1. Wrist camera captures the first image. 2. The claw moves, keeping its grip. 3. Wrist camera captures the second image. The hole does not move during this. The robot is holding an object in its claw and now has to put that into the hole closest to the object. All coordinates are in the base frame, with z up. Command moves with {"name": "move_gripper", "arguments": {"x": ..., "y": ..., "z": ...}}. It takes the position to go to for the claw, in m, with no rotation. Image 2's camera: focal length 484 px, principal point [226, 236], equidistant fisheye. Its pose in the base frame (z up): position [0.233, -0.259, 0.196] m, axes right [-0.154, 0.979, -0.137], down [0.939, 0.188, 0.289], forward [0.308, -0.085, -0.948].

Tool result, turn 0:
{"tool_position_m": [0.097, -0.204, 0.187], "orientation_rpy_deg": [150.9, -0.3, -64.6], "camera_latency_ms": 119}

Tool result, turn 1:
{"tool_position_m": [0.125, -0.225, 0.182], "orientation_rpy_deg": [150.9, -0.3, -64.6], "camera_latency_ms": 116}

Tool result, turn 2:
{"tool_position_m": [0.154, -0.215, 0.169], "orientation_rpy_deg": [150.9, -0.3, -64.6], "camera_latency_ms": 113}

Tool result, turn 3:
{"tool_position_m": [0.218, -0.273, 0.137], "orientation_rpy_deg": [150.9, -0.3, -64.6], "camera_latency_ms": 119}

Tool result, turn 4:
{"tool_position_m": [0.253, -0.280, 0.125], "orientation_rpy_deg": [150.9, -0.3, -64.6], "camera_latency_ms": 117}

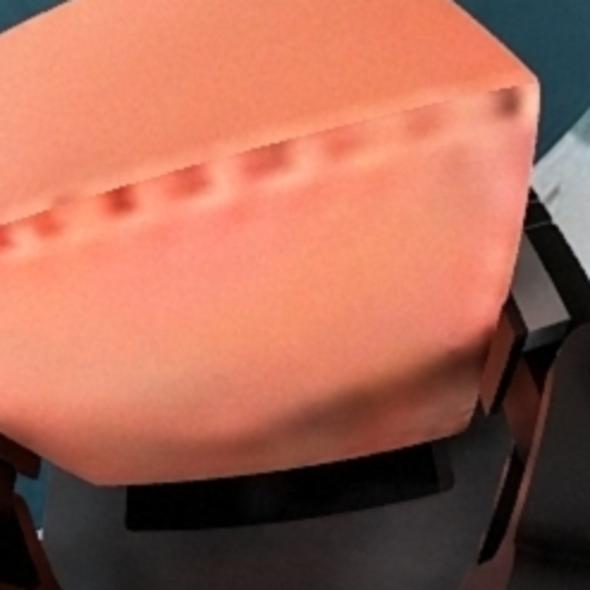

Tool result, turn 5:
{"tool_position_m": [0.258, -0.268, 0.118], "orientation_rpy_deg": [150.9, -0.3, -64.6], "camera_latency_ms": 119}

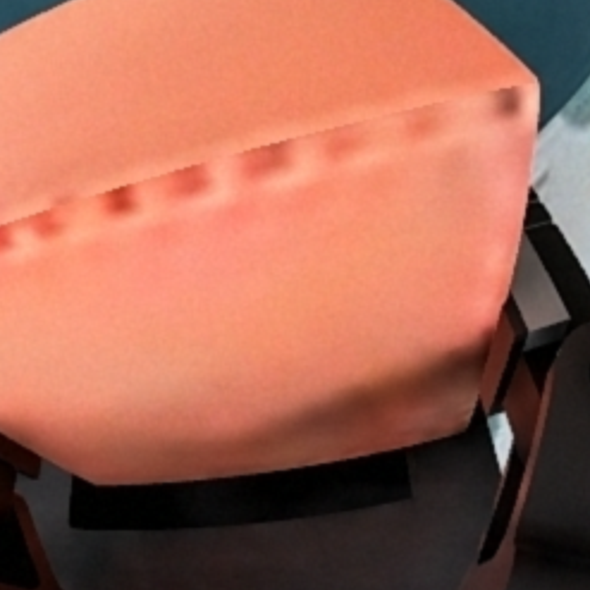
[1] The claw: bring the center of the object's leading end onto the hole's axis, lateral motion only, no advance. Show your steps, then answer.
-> Now at [0.258, -0.268, 0.118]
Move by [0.008, -0.008, 0.006]
x: 0.258 + 0.008 = 0.266
y: -0.268 - 0.008 = -0.276
z: 0.118 + 0.006 = 0.124
So: {"name": "move_gripper", "arguments": {"x": 0.266, "y": -0.276, "z": 0.124}}
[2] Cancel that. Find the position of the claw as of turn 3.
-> [0.218, -0.273, 0.137]
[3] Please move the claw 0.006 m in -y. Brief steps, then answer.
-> Now at [0.258, -0.268, 0.118]
Move by [0.000, -0.006, 0.000]
x: 0.258 + 0.000 = 0.258
y: -0.268 - 0.006 = -0.274
z: 0.118 + 0.000 = 0.118
So: {"name": "move_gripper", "arguments": {"x": 0.258, "y": -0.274, "z": 0.118}}
